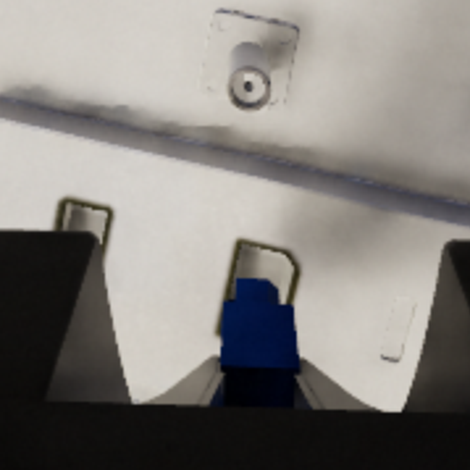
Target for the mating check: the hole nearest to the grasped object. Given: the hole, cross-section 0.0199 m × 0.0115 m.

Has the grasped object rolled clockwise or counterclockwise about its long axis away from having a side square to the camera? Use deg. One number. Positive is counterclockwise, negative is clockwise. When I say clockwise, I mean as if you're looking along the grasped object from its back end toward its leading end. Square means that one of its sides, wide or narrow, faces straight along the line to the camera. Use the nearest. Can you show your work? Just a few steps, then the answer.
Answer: Across its leading end, its midline runs from (235, 319) to (279, 320)
Square to the camera, that would run from (235, 320) to (279, 320)
So it's rolled about 1° clockwise
Answer: -1
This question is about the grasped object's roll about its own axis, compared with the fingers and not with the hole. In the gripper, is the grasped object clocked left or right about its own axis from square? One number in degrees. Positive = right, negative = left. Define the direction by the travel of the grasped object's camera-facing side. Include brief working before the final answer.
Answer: Across its leading end, its midline runs from (235, 319) to (279, 320)
Square in the fingers, that would run from (235, 319) to (279, 320)
So it's rolled about 0°
Answer: 0
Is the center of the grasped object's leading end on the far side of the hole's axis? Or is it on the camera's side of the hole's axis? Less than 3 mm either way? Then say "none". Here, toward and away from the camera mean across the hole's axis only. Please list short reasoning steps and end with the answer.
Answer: Leading end at (257, 320), hole at (258, 295)
Gap along the axis ≈ 14.6 mm
Pushed straight in, it lands at (257, 273)
Its miss has a component of 21.7 px towards the camera
Scale that way ≈ 4.62 px/mm
Offset = 21.7 / 4.62 = 4.7 mm
Answer: camera's side
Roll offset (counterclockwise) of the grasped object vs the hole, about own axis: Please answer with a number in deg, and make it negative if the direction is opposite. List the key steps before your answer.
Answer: Across its leading end, its midline runs from (235, 319) to (279, 320)
Matched to the hole, that would run from (235, 315) to (278, 324)
So it's rolled about 11° counterclockwise
Answer: 11
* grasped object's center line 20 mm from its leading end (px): (258, 400)
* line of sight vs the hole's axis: 33°
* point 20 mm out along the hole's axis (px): (258, 363)
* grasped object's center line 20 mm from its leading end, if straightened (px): (256, 399)
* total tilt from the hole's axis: 1°
